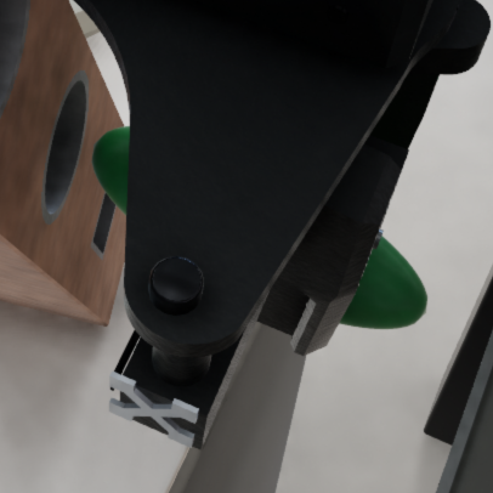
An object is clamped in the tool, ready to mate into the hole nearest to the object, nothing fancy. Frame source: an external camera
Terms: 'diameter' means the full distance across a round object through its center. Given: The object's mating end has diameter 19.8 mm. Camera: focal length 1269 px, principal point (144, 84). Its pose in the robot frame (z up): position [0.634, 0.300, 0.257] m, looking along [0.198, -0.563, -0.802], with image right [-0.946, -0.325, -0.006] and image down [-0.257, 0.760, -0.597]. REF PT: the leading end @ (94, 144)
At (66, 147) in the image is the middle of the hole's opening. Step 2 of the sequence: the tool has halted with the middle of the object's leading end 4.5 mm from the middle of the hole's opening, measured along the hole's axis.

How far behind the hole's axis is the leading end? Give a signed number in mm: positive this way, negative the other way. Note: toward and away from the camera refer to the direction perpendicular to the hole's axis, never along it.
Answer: -0.8

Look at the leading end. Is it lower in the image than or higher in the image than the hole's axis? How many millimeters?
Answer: 1.4 mm higher

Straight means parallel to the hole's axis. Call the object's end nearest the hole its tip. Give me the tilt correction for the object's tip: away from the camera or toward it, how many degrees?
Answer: Away from the camera, 4°

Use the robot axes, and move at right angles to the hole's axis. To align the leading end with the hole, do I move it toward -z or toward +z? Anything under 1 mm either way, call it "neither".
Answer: -z

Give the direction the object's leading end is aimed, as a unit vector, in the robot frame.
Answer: [0.98, -0.11, 0.19]

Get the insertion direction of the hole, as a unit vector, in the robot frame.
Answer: [1.00, 0.07, 0.00]

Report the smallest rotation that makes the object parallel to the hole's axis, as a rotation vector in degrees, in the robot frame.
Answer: [-1, 11, 10]
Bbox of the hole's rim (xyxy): [45, 80, 86, 213]
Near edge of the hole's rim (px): (51, 144)
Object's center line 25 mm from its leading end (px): (234, 215)
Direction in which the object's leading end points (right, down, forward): [-0.89, -0.45, 0.10]
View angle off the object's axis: 83 degrees
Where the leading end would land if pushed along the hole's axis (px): (67, 138)
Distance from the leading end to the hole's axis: 1.6 mm
